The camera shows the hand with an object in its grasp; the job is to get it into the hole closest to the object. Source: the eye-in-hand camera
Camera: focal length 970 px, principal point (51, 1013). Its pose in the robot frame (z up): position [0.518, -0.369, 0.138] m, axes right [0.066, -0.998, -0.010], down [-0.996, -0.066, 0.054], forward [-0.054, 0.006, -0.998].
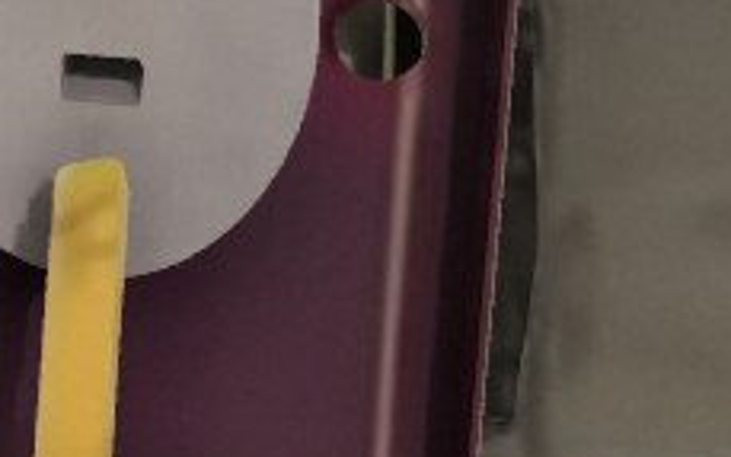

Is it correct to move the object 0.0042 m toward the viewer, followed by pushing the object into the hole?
No. Twist the object 17° clockwise, as seen from its back end. Then make that move, and slide it straight in.

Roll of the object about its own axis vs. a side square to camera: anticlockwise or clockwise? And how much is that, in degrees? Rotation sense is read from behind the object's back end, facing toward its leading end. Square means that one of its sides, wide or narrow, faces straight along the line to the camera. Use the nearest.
anticlockwise, 17°

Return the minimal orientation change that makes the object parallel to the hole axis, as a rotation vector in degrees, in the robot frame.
[0, 2, -1]

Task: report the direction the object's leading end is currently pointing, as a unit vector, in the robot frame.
[0.97, 0.01, -0.25]

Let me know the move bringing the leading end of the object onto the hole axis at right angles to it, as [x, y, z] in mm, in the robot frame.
[1.2, -0.4, 4.1]

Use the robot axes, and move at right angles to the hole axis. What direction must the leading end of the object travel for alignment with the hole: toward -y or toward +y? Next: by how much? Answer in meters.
-y, 0.0004 m
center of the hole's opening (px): (101, 80)
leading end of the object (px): (91, 172)
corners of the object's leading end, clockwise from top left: (54, 165), (123, 147), (129, 179), (62, 196)
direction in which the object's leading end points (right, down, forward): [0.05, -0.98, 0.20]
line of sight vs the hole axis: 33°
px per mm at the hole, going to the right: 11.2
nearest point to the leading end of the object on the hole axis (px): (98, 121)
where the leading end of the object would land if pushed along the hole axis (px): (94, 133)
